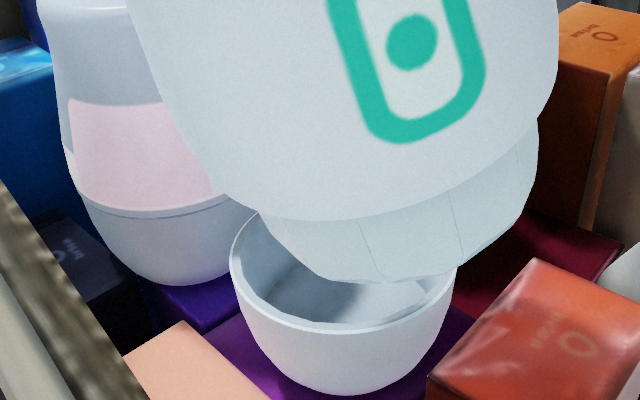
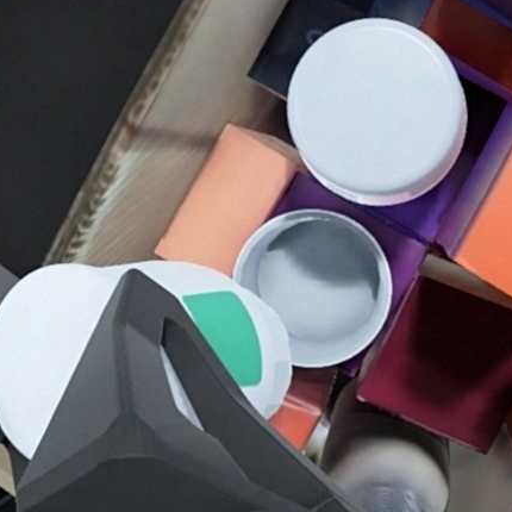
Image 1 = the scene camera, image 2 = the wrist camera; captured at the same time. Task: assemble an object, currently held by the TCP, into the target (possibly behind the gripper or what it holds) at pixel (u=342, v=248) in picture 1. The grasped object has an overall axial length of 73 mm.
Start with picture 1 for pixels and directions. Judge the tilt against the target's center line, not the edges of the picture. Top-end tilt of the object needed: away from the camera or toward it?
The top end needs tilting 12° away from the camera.
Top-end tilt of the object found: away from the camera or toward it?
The top end is tilted 12° toward the camera.
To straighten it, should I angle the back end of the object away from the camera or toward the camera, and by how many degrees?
Away from the camera, 12 degrees
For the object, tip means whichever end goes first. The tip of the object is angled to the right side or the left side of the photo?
It is angled to the right side.
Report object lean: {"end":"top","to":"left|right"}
{"end":"top","to":"left"}
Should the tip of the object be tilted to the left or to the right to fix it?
The tip should be tilted to the left.
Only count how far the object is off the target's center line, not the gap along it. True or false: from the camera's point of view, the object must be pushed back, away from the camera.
True
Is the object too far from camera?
No
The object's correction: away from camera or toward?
Away from the camera.
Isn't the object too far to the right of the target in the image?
Yes
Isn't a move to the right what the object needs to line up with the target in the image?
No
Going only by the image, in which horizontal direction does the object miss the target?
Rightward
